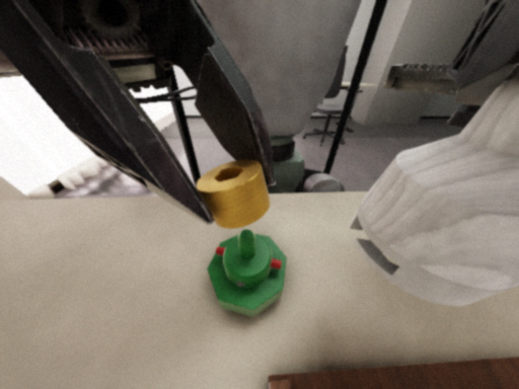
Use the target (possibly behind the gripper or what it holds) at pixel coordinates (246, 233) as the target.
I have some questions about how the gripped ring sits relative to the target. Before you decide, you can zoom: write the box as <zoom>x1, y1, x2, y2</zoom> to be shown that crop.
<zoom>180, 170, 290, 280</zoom>
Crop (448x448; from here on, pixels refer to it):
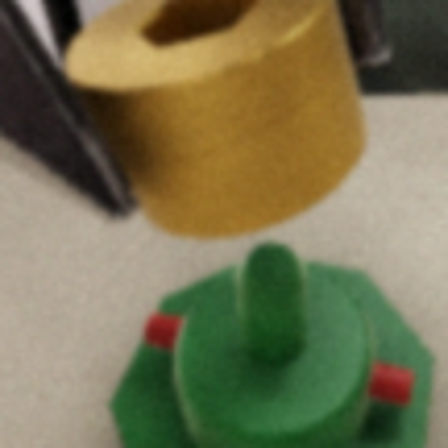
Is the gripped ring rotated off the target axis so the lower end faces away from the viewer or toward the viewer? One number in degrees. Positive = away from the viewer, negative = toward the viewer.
-7
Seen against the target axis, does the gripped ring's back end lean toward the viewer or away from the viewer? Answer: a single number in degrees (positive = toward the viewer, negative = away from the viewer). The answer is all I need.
-7
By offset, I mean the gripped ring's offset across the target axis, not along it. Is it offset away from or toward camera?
Away
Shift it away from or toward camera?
Toward
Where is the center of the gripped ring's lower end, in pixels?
[250, 151]
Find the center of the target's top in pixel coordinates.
[270, 260]
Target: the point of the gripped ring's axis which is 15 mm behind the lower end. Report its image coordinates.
[204, 31]
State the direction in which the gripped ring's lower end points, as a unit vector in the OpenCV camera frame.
[0.23, 0.81, 0.53]
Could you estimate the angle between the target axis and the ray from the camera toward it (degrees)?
38°
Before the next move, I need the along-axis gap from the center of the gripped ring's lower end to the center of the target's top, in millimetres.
17 mm
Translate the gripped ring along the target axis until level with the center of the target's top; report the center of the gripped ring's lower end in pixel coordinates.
[257, 249]
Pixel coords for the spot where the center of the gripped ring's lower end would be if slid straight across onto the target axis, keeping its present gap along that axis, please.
[265, 162]
